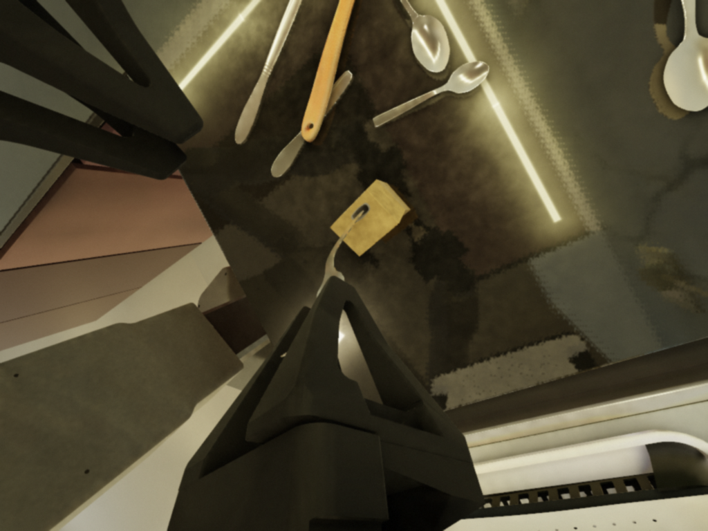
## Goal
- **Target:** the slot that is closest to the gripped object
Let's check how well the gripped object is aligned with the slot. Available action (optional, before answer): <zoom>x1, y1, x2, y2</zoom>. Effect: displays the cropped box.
<zoom>300, 170, 400, 270</zoom>
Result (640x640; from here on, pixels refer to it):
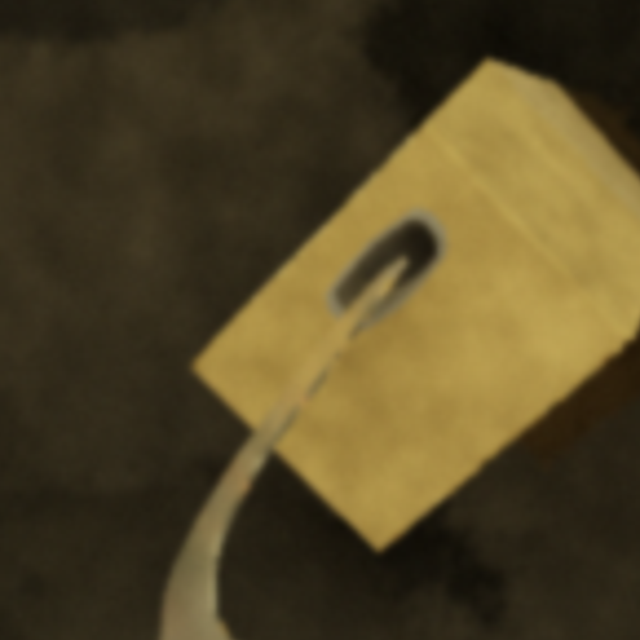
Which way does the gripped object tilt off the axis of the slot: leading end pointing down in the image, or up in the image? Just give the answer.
Down
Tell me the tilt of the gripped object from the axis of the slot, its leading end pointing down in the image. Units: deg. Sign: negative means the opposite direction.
4
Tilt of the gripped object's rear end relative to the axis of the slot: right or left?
Right
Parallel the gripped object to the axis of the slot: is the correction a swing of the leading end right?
Yes
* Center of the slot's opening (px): [387, 271]
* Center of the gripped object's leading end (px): [384, 276]
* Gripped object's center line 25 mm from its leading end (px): [351, 333]
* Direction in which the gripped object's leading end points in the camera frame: [0.18, -0.45, 0.87]
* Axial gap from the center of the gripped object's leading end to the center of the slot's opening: 1.2 mm
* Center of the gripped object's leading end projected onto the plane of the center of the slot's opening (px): [386, 273]
